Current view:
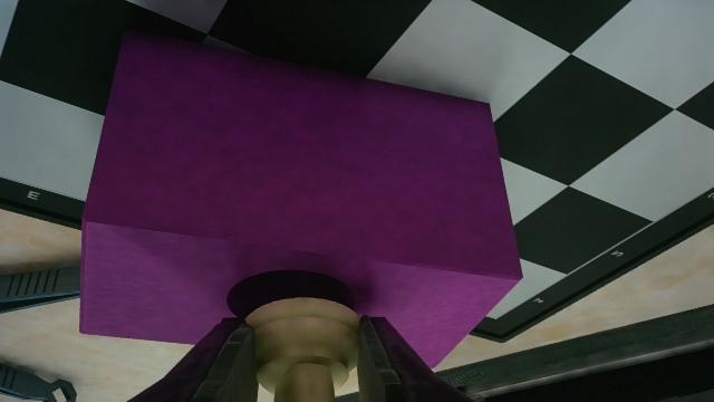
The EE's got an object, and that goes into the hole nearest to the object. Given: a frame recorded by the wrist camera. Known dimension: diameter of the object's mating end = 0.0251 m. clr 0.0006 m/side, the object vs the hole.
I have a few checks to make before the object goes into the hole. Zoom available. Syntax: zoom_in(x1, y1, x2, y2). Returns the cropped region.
zoom_in(190, 122, 470, 402)
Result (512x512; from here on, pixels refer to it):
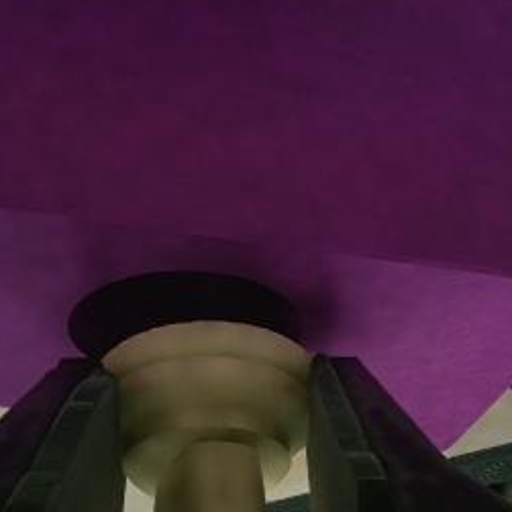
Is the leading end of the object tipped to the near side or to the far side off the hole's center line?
Far side
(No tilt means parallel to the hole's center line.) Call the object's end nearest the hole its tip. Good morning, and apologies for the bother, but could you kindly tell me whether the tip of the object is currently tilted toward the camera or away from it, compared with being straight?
Away
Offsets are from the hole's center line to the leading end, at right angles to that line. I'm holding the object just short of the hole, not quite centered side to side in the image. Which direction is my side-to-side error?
Rightward.
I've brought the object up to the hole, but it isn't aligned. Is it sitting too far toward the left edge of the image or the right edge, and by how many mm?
The right edge, 2.4 mm
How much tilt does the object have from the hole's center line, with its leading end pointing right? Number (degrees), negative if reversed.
-1
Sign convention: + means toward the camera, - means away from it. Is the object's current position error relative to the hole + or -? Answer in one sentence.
The error is -.
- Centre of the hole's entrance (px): [186, 330]
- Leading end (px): [207, 377]
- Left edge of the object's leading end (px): [93, 377]
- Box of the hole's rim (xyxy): [68, 270, 303, 382]
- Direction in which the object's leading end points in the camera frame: [-0.05, -0.78, 0.62]
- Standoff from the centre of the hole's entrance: 5.0 mm
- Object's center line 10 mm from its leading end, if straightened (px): [206, 462]
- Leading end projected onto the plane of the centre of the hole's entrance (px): [207, 337]
